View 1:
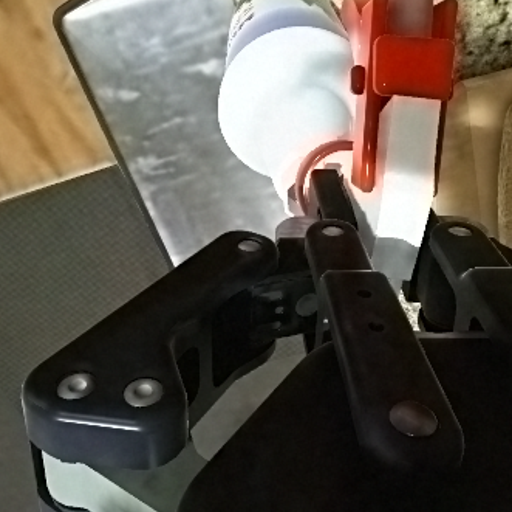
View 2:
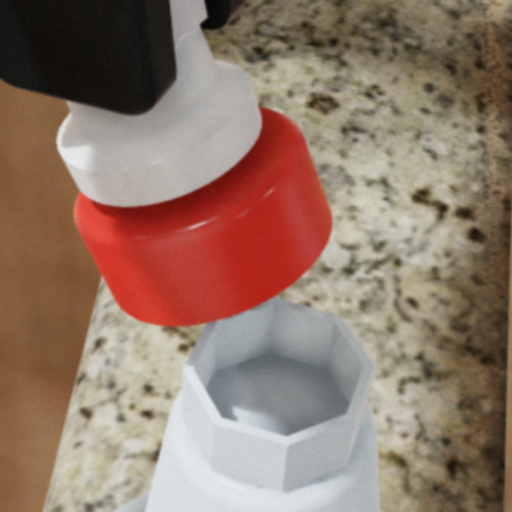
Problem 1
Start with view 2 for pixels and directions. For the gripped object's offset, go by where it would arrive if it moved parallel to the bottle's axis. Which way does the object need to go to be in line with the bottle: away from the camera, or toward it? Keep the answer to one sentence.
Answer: It needs to go toward the camera.

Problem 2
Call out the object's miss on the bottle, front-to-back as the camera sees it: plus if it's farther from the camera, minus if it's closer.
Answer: +11 mm

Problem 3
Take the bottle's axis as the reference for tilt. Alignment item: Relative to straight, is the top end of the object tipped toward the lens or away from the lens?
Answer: The top end is tipped 9° away from the lens.

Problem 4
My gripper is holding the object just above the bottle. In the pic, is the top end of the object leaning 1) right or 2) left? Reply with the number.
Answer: 2

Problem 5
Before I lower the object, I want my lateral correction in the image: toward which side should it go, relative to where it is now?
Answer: The right.

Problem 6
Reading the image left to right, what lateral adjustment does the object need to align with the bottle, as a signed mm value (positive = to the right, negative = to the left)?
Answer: +10 mm

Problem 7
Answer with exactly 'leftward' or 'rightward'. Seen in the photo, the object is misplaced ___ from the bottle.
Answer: leftward
